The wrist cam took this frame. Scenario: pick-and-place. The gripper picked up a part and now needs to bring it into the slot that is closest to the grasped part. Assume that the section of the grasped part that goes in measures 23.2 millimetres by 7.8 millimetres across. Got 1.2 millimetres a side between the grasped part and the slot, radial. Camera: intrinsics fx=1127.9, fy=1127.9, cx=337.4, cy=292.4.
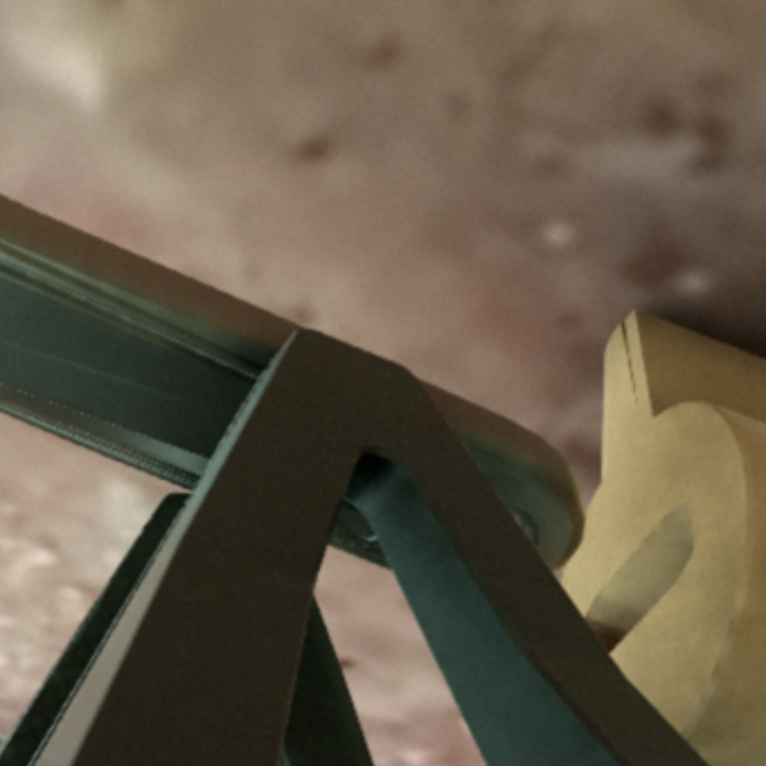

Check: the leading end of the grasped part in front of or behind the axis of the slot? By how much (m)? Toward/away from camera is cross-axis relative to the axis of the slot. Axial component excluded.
in front, 0.002 m
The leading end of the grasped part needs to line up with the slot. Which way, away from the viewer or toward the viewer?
away
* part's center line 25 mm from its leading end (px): [382, 467]
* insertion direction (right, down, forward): [0.93, 0.35, 0.10]
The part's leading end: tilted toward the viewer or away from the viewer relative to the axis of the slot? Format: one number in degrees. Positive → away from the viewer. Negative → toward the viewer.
14.6
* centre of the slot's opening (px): [634, 588]
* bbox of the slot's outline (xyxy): [582, 505, 694, 667]
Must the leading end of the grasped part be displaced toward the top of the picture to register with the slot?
no
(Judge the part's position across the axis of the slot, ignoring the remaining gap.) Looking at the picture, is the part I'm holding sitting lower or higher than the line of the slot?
higher
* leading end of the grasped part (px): [564, 546]
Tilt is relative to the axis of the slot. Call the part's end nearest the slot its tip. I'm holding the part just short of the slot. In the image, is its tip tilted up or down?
Down
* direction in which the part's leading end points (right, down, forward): [0.85, 0.41, 0.33]
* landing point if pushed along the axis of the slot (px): [647, 576]
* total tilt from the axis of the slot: 14.8°
